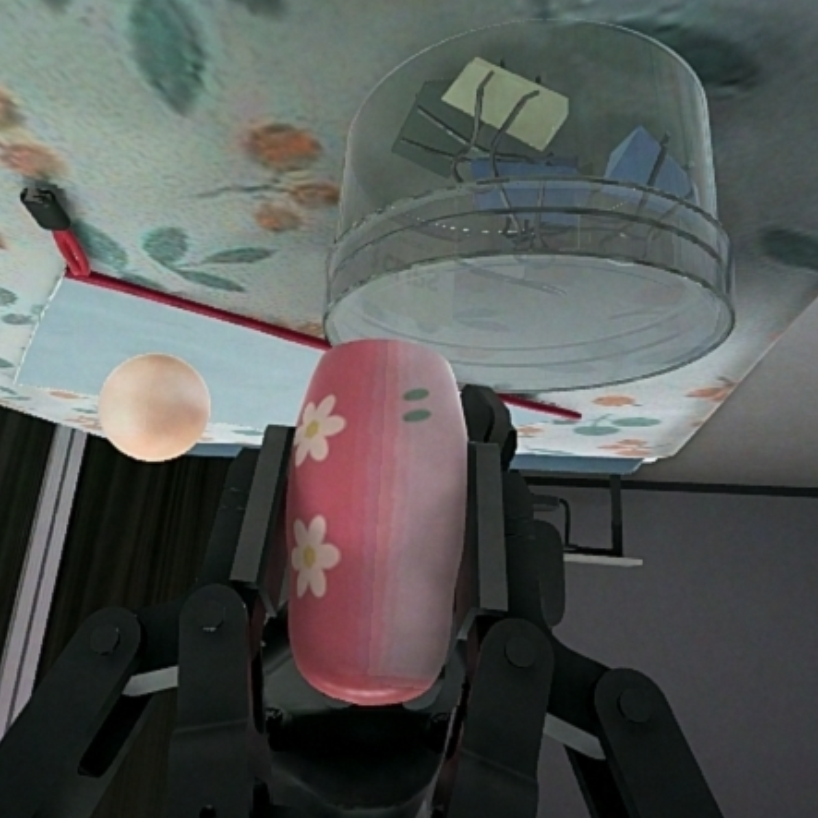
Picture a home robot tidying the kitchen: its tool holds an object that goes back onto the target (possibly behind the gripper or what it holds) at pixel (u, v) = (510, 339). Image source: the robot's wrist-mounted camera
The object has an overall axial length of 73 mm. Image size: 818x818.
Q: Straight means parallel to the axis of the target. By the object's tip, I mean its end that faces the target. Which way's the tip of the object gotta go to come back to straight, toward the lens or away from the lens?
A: Toward
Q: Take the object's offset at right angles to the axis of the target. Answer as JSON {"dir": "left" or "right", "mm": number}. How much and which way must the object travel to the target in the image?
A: {"dir": "right", "mm": 30}
